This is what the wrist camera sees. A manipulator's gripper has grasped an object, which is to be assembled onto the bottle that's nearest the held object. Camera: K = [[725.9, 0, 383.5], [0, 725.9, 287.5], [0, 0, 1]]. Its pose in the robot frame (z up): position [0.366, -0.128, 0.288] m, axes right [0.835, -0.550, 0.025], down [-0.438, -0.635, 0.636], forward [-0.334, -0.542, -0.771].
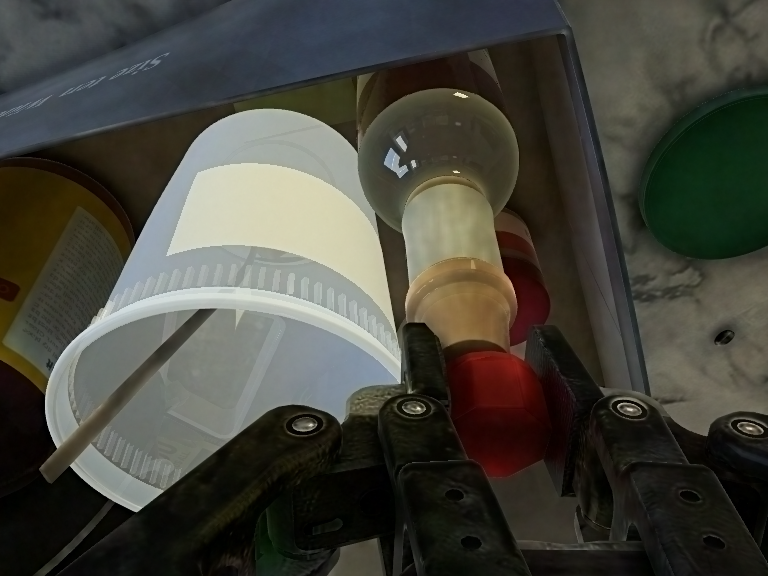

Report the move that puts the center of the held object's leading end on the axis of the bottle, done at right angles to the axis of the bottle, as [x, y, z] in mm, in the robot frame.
[-0.1, 5.2, 0.0]
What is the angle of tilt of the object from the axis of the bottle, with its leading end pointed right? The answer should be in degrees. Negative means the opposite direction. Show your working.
Leading end at (483,388)
10 mm back along its center line: (489,425)
If it were straight, that would be at (489,424)
The difference has a component of 0.5 px left
At about 4.85 px/mm, that's 0.5 / 4.85 = 0.1 mm
Its rear end leans asin(0.1 / 10) = 1° that way, so its leading end points right
Answer: 1
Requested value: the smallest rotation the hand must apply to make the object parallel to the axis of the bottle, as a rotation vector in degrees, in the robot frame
[-1, 1, 0]
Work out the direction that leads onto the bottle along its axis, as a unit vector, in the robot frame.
[0.00, 0.00, -1.00]
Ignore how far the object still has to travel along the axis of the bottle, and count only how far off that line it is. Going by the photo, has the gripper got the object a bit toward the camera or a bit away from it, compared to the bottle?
A bit away from the camera, 4.8 mm.
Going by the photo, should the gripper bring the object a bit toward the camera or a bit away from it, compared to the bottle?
A bit toward the camera, 4.8 mm.
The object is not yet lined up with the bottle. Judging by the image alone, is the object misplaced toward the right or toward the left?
Toward the right
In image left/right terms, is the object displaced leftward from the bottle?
No
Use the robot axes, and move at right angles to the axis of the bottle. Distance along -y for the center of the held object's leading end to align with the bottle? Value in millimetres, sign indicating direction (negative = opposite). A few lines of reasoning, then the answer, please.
Move right ≈ -2.0 mm, along [0.93, -0.38, 0.00]
Move to the far side ≈ -4.8 mm, along [-0.38, -0.93, 0.00]
y: -2.0 × -0.38 + -4.8 × -0.93 = 5.2 mm
Answer: -5.2
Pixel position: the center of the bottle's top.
(470,369)
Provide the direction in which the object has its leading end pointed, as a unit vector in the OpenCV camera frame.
[-0.02, -0.65, 0.76]
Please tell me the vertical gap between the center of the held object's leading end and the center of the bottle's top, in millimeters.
1.9 mm
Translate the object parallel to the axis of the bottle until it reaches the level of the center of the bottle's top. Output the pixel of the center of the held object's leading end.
(482,382)
